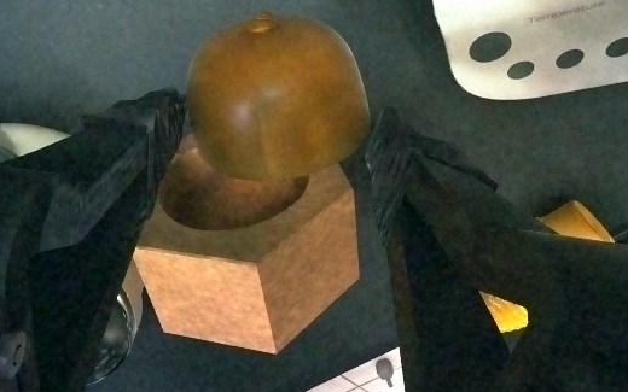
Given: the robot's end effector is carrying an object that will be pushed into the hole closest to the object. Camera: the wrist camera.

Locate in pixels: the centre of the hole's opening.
(234, 177)
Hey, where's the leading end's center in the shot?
(282, 128)
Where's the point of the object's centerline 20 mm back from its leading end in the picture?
(271, 60)
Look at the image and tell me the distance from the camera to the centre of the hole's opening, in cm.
18.0 cm
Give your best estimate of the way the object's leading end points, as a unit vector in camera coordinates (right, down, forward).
[0.12, 0.81, 0.58]
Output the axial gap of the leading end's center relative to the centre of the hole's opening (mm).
32.7
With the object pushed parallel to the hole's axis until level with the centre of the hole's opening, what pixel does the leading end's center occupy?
(296, 219)
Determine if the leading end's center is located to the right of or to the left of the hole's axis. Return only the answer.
Right
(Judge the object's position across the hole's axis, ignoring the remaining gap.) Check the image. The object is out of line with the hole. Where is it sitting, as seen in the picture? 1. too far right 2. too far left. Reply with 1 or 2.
1
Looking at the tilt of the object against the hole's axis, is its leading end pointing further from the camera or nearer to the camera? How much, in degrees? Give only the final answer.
1 degree further
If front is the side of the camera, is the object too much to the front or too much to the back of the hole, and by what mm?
Too much to the front, 25.8 mm.
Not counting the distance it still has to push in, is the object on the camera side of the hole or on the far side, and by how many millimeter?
On the camera side, 25.8 mm.
